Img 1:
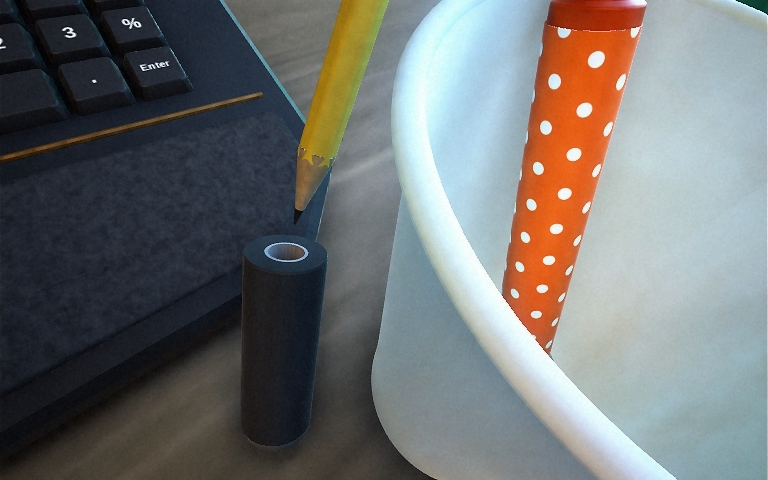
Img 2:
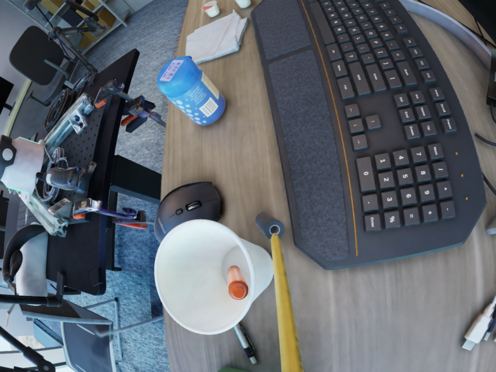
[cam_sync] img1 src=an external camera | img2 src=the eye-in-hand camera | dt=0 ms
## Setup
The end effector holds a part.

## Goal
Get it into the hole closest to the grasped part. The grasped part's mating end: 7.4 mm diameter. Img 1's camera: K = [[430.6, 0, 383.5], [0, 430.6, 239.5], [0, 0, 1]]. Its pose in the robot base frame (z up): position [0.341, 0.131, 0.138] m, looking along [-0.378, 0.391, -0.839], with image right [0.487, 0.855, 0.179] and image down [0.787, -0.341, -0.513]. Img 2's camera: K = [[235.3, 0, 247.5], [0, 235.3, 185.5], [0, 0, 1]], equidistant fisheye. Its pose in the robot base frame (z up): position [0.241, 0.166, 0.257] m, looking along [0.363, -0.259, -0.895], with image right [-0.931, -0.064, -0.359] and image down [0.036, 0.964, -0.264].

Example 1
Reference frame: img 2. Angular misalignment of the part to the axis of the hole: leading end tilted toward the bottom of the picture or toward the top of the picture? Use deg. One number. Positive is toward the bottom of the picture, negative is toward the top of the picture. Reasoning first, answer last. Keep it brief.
Leading end at (274,232)
50 mm back along its center line: (277,257)
If it were straight, that would be at (292,248)
The difference has a component of 9.0 px toward the bottom of the picture
At about 1.41 px/mm, that's 9.0 / 1.41 = 6.4 mm
Its tail end leans asin(6.4 / 50) = 7° that way, so its leading end points toward the top of the picture
Final answer: -7

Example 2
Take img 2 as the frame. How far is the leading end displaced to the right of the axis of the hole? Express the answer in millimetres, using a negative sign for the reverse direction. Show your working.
Leading end at (274,232), hole at (274,230)
Gap along the axis ≈ 7.9 mm
Pushed straight in, it lands at (272,230)
Its miss has a component of 2.7 px to the left
Scale that way ≈ 1.08 px/mm
Offset = 2.7 / 1.08 = 2.5 mm
Final answer: -2.5

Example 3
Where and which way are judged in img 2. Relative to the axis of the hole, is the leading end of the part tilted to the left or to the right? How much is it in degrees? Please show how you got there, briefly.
Leading end at (274,232)
50 mm back along its center line: (277,257)
If it were straight, that would be at (292,248)
The difference has a component of 13.4 px to the left
At about 1.44 px/mm, that's 13.4 / 1.44 = 9.3 mm
Its tail end leans asin(9.3 / 50) = 11° that way, so its leading end points to the right
Final answer: right, 11°

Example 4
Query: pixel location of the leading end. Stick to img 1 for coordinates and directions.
(294,224)

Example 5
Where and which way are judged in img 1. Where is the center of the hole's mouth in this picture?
(286,251)

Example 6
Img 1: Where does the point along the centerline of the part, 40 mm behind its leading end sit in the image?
(355,31)

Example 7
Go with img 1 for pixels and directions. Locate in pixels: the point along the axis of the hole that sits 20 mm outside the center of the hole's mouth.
(292,166)

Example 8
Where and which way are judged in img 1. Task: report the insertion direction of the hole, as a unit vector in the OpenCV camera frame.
[-0.15, 0.90, 0.41]

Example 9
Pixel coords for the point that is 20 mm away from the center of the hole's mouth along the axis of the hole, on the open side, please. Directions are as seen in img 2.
(280,235)

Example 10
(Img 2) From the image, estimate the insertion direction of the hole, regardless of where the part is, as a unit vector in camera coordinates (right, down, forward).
[-0.13, -0.03, 0.99]

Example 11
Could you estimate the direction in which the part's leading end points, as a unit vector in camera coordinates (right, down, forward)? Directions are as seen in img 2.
[0.05, -0.16, 0.99]

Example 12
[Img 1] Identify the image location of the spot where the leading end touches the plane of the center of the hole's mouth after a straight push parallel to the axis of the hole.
(292,256)

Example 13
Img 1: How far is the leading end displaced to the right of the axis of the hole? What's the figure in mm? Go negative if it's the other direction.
1.3
